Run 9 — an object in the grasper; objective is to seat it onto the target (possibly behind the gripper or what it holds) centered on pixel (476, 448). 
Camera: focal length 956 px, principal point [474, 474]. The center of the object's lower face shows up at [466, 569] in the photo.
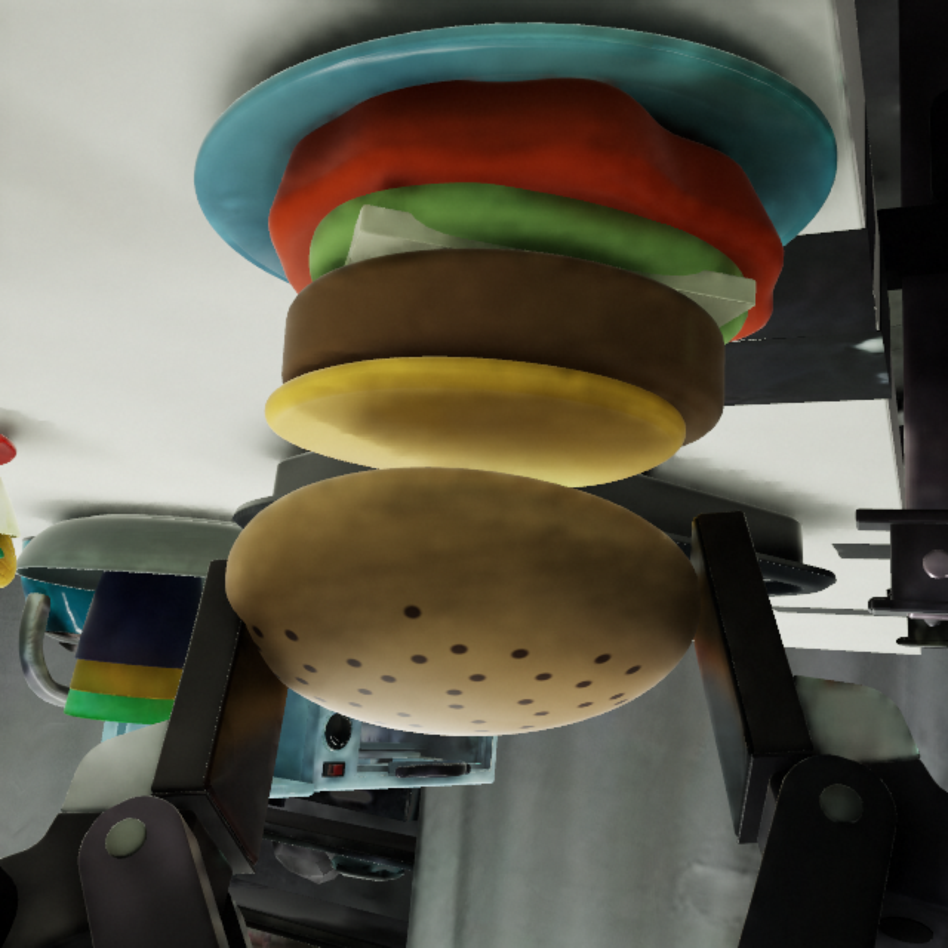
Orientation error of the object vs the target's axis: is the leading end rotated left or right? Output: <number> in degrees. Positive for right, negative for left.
-1
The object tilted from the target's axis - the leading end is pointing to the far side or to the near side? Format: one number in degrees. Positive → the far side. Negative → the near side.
19
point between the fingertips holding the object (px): [481, 555]
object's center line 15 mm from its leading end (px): [459, 664]
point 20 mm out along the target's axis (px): [465, 576]
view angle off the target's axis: 76 degrees
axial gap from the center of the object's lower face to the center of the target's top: 19 mm
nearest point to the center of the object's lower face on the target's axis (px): [466, 569]
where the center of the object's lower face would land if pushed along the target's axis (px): [476, 447]
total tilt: 19 degrees
